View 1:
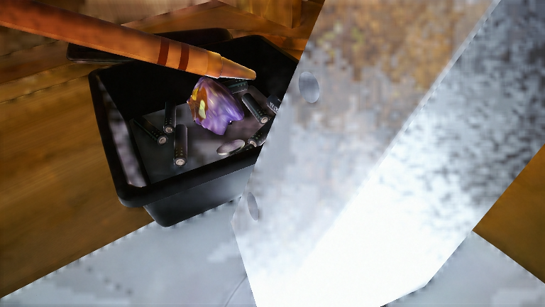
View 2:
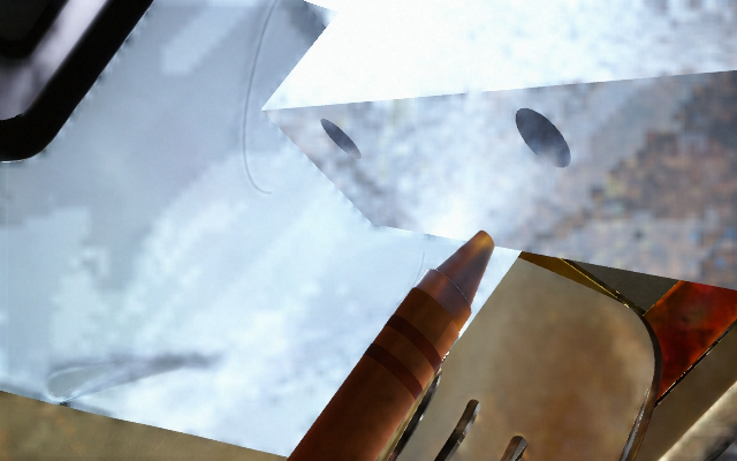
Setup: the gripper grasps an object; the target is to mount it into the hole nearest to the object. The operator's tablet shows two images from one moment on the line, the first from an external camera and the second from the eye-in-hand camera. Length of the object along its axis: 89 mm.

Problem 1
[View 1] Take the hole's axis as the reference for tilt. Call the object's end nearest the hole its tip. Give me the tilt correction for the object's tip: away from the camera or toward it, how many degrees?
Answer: Away from the camera, 5°
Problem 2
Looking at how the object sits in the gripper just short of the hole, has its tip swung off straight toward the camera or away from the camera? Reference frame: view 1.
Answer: Its tip has swung 5° toward the camera.
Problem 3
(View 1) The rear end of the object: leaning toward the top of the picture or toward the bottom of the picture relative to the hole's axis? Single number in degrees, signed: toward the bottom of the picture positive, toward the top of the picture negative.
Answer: -3
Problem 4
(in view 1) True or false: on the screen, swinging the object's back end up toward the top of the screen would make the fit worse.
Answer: True
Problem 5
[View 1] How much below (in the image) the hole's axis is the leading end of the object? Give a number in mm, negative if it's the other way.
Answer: -0.2
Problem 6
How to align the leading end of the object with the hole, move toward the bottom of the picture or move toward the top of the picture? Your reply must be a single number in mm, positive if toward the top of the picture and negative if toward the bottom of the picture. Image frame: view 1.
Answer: -0.2
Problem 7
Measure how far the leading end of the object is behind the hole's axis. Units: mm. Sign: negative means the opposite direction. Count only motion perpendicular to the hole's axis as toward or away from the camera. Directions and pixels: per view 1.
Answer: -0.6
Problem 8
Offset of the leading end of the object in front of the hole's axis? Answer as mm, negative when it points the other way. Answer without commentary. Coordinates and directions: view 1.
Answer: +0.6
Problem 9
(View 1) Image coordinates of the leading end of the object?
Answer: (254, 75)
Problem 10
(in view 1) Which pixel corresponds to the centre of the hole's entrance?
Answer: (308, 86)
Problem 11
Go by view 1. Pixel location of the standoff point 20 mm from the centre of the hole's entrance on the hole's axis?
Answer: (252, 75)
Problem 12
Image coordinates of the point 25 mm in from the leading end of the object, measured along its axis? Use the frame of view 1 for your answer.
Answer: (164, 51)
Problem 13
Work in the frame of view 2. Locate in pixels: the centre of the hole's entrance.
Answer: (543, 139)
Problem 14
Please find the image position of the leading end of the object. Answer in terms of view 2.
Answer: (488, 237)
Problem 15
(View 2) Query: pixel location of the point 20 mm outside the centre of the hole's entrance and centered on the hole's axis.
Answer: (483, 237)
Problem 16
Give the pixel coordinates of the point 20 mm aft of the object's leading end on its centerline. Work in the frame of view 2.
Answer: (415, 342)
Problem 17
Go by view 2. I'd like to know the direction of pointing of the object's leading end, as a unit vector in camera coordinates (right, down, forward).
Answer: [0.58, -0.73, 0.36]
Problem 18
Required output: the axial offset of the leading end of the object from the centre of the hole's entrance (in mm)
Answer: 19.7
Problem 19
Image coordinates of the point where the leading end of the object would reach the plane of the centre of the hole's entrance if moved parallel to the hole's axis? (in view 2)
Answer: (546, 141)
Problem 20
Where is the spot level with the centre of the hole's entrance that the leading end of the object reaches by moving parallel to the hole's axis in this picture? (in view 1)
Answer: (309, 86)
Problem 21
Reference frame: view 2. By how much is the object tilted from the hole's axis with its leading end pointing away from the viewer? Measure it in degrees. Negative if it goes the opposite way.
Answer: +5
